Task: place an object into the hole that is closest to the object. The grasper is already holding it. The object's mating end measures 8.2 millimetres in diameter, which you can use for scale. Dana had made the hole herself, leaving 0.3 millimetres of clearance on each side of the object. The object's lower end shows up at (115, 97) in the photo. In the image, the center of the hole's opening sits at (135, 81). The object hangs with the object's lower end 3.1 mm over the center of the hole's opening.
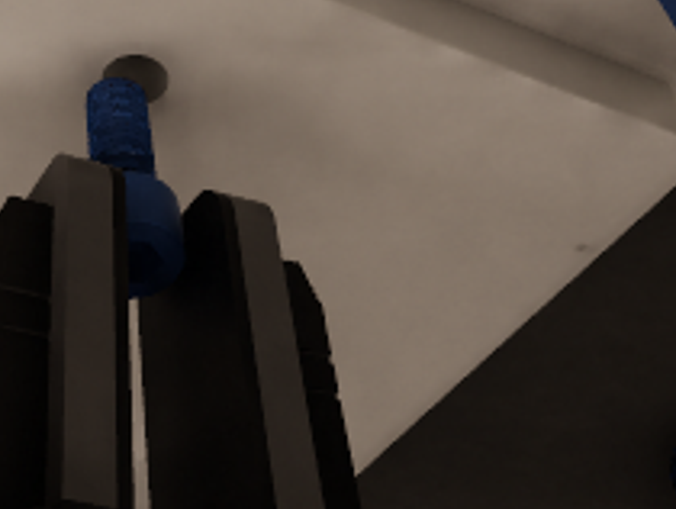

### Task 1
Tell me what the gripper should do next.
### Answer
Swing the object's rear end 5° left and 3° farther from the camera, pivoting on its leading end. Shift the object 2.6 mm right. Then slide it straight in.
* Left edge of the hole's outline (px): (102, 80)
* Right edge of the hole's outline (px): (168, 82)
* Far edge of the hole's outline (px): (134, 105)
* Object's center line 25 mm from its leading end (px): (129, 236)
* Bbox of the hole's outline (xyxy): [102, 55, 168, 105]
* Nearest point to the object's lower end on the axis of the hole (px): (135, 96)
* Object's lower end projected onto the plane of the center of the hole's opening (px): (116, 82)
